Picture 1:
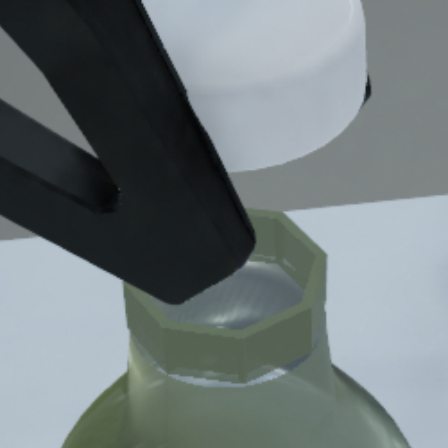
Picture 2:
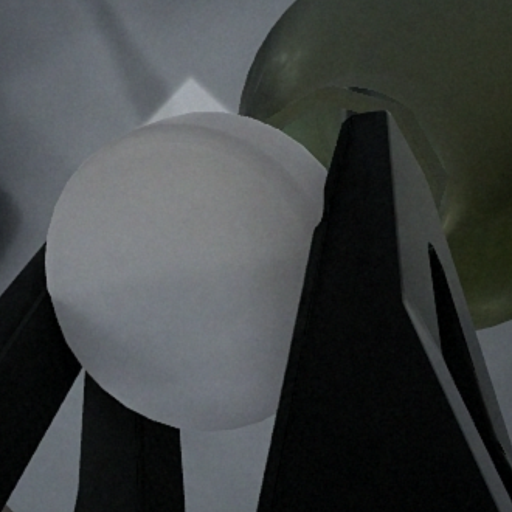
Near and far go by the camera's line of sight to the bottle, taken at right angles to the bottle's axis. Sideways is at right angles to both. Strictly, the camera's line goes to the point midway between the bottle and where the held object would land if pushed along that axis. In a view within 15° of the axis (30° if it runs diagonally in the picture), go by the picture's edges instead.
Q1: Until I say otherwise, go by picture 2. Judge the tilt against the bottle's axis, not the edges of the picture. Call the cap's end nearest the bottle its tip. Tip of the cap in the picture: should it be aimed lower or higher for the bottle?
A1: lower
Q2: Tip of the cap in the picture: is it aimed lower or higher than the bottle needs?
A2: higher
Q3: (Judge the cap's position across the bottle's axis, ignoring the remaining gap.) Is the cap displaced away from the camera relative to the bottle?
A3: Yes
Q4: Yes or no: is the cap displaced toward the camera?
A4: No
